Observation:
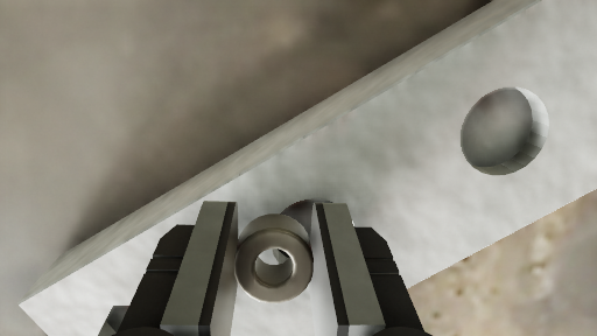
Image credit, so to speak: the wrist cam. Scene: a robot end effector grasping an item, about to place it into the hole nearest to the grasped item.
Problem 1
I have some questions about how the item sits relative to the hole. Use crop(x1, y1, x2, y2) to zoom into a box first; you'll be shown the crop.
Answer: crop(170, 66, 440, 336)
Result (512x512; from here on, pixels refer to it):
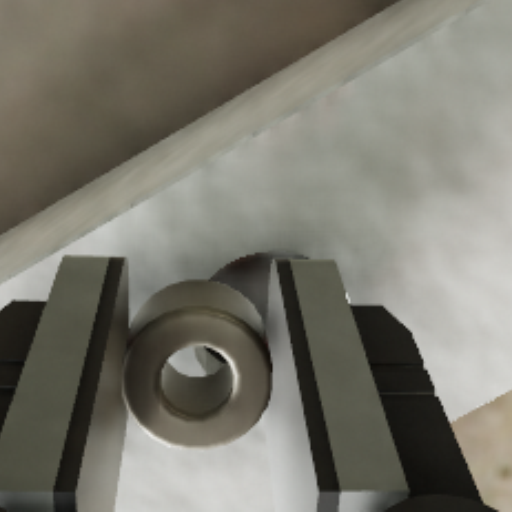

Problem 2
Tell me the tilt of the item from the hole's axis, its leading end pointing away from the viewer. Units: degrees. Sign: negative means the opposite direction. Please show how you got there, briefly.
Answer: Leading end at [197, 344]
10 mm back along its center line: [197, 379]
If it were straight, that would be at [198, 388]
The difference has a component of 8.6 px toward the viewer
At about 8.0 px/mm, that's 8.6 / 8.0 = 1.1 mm
Its tail end leans asin(1.1 / 10) = 6° that way, so its leading end points away from the viewer
Answer: 6

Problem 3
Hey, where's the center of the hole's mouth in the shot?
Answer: [271, 327]

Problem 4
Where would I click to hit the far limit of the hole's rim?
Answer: [279, 398]

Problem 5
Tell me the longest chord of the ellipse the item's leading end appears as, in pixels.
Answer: 140 px

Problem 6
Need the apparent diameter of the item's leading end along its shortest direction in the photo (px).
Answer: 131 px

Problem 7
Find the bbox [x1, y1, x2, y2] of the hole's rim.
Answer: [189, 251, 352, 399]

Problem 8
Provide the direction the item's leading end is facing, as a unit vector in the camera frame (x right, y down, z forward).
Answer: [-0.05, -0.21, 0.98]

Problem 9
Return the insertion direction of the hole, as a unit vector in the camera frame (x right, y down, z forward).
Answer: [-0.07, -0.31, 0.95]

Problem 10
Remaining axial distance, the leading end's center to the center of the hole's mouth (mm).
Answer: 2.1 mm

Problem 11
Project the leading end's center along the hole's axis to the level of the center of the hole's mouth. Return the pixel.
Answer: [197, 336]
